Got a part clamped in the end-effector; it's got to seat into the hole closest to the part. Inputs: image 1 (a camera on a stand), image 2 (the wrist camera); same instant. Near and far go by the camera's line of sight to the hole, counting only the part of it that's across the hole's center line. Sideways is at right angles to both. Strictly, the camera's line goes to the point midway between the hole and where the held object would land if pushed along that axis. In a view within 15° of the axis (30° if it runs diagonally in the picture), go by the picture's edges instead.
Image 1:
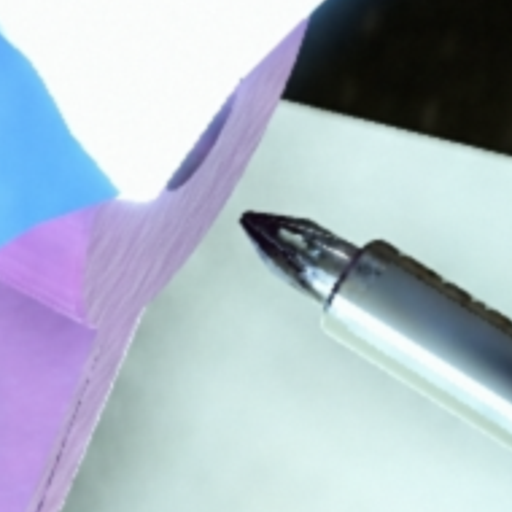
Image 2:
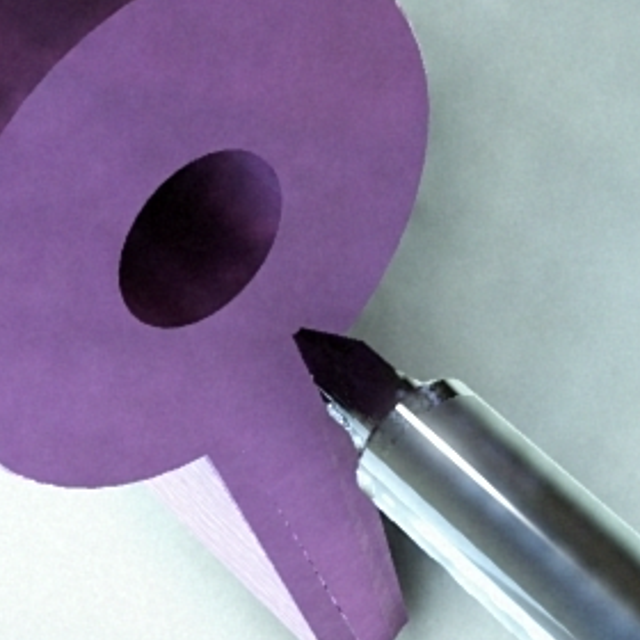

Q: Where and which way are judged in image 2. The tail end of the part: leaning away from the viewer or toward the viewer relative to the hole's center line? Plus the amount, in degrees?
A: 4.5° away

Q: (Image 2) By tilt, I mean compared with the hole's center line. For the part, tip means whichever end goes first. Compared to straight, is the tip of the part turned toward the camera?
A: Yes

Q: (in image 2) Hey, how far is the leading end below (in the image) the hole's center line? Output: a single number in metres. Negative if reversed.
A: 0.001

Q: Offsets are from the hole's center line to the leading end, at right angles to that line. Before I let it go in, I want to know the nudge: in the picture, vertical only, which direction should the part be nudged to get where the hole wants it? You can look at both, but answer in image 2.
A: Up

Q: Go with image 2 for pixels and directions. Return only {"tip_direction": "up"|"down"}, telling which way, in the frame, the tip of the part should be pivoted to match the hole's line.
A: {"tip_direction": "down"}

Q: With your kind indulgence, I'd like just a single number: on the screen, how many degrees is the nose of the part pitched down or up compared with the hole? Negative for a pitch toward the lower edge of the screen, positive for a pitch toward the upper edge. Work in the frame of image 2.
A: +1.9°

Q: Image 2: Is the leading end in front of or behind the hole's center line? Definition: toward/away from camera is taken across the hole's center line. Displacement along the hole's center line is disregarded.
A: Behind

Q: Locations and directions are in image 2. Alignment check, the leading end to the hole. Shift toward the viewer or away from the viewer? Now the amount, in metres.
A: 0.007 m toward
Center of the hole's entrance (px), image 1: (203, 120)
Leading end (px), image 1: (242, 215)
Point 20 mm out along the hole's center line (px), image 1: (406, 223)
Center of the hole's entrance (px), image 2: (202, 241)
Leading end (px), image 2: (297, 334)
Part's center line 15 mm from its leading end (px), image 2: (449, 470)
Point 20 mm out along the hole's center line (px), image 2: (402, 405)
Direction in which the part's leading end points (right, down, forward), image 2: [-0.62, -0.60, 0.50]
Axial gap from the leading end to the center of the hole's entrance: 0.006 m
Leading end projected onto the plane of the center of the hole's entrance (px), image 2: (243, 289)
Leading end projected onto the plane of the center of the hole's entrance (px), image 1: (183, 185)

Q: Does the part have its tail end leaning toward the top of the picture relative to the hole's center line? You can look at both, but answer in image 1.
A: No

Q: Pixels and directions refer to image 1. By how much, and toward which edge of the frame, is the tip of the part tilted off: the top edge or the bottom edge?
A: 4.7° toward the top edge

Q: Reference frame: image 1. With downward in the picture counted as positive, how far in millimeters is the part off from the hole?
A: +6 mm

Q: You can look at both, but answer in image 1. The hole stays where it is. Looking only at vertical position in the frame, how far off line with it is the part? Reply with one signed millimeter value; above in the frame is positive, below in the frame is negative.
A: -6 mm
